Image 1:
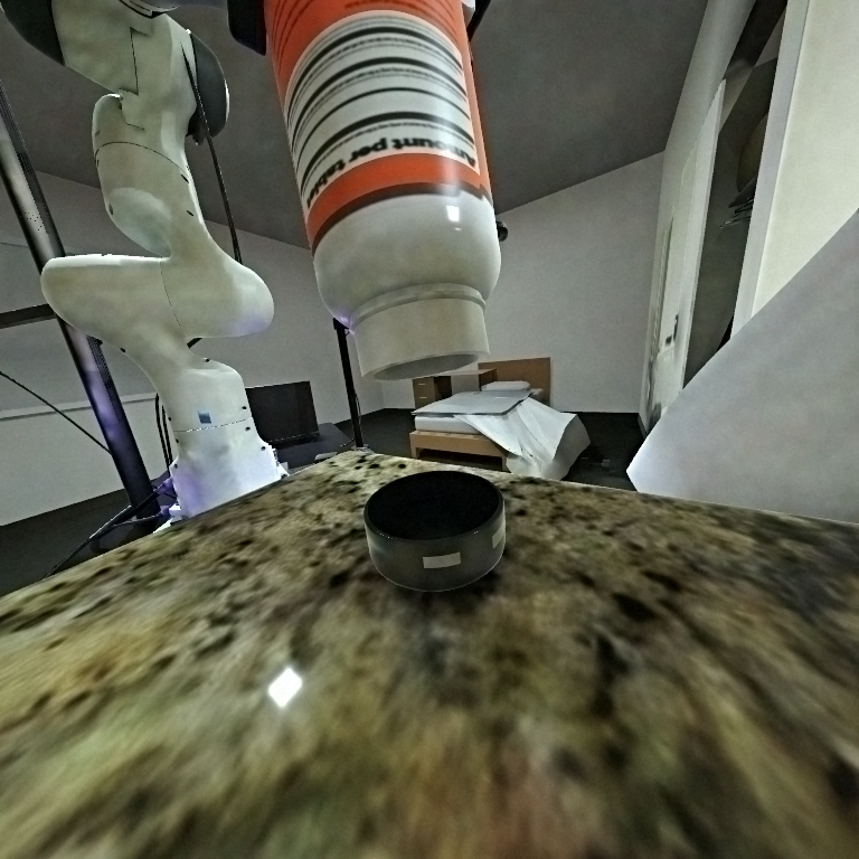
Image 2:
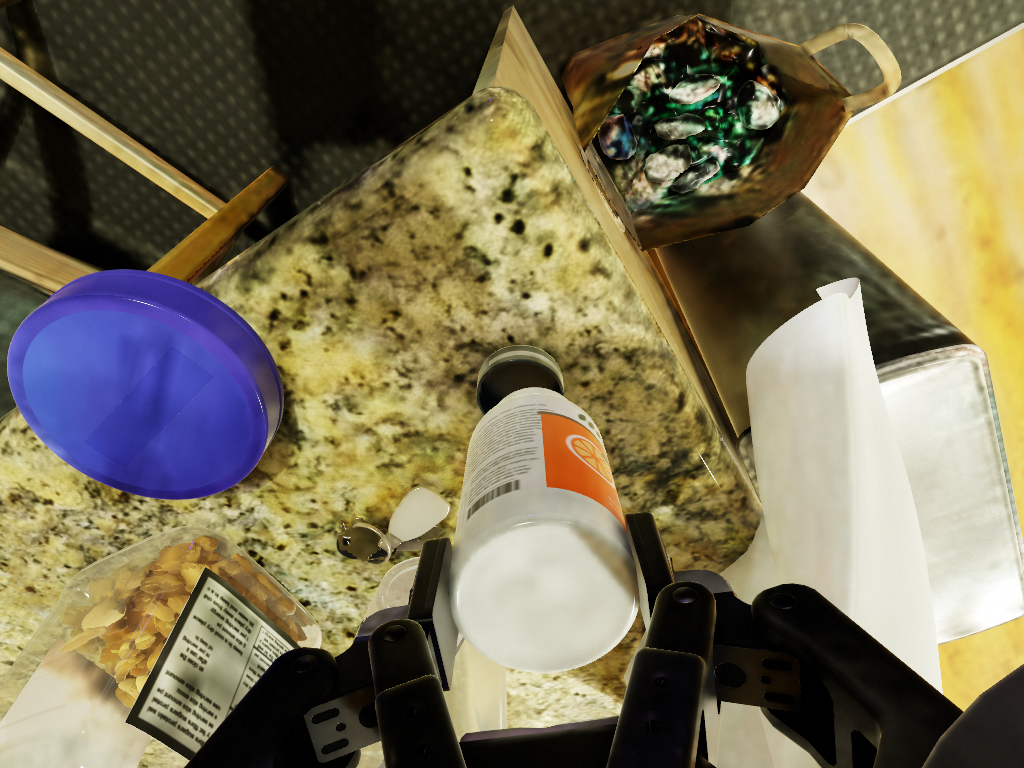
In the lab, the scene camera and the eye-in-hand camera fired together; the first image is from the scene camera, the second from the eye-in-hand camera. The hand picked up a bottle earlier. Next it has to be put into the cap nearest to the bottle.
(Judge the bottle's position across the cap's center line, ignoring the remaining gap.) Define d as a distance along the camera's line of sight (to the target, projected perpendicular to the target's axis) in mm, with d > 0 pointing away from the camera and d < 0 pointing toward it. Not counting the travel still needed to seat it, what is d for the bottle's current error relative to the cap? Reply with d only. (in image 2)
-8.5
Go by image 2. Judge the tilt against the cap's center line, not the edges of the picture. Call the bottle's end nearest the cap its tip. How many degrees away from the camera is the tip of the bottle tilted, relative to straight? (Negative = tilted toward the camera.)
11.9°
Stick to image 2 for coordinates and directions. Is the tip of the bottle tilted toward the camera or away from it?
away
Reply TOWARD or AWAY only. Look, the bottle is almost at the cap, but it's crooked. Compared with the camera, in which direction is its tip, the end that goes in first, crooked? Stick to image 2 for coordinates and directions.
AWAY
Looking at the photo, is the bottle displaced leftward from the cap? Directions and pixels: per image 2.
No
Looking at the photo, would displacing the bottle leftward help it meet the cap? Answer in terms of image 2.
Yes
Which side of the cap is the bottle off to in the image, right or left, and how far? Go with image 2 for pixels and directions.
Right, 6.0 mm
